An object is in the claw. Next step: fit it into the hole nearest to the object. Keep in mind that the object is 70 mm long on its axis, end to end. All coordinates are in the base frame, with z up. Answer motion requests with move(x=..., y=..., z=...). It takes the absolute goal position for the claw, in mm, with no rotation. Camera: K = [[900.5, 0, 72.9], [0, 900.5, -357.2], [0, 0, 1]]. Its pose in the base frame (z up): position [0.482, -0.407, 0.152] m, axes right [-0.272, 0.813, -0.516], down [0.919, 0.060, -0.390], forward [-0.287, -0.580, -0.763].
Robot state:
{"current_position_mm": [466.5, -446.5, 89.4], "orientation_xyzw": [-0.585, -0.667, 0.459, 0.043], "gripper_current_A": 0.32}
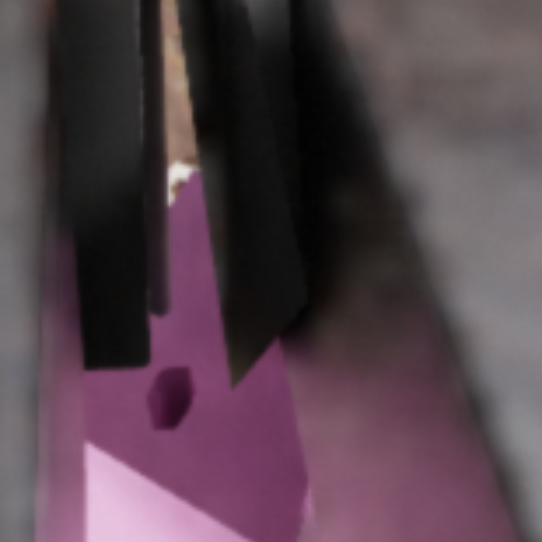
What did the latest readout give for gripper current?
0.32 A
